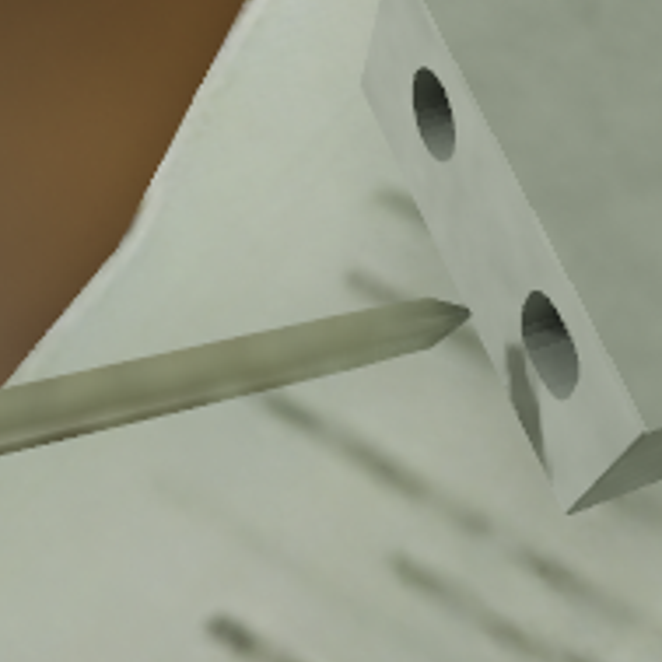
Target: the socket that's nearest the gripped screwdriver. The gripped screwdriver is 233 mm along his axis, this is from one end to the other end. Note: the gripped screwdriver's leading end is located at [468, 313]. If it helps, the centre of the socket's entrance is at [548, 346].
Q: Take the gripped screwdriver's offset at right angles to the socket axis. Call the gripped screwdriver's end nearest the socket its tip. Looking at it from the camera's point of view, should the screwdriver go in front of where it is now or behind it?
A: front
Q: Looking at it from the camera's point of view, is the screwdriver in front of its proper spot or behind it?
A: behind
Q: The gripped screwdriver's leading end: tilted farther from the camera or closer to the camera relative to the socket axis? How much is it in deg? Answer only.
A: 10° farther
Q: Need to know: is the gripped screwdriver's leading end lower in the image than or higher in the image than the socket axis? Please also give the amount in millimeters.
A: 5.7 mm higher
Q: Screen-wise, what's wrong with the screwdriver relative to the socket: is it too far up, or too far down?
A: It's too far up on the screen.
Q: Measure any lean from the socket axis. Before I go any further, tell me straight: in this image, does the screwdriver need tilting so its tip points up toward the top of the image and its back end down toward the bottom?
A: Yes
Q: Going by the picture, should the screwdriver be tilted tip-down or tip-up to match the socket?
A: tip-up
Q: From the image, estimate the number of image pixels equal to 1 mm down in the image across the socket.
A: 10.0
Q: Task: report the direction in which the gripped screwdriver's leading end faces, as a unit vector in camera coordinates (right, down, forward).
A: [0.86, -0.17, 0.47]
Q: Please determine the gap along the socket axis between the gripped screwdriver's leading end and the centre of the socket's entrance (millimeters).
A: 4.4
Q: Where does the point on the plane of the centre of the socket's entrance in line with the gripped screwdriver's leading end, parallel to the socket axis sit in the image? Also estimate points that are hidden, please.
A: [505, 301]
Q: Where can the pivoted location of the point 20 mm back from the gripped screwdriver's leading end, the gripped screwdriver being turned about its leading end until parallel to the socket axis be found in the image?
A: [291, 369]
